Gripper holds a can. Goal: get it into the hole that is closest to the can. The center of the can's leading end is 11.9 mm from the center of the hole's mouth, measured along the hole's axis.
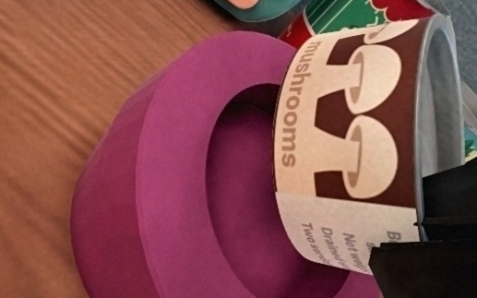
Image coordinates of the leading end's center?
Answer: (328, 145)
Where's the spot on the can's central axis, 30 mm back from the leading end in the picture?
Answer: (439, 148)
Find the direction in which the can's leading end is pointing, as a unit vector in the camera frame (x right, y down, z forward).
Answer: [-0.81, 0.03, 0.59]
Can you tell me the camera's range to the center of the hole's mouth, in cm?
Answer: 12.1 cm
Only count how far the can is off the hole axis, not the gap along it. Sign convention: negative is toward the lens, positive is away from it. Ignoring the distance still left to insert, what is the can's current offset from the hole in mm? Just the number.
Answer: 6
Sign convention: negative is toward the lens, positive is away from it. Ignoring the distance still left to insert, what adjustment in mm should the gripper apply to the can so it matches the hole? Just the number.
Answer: -6
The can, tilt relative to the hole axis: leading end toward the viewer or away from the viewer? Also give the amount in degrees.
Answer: Toward, 10°
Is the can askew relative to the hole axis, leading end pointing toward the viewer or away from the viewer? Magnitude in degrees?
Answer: Toward, 10°
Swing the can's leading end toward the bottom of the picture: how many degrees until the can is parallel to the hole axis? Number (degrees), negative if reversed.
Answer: +15
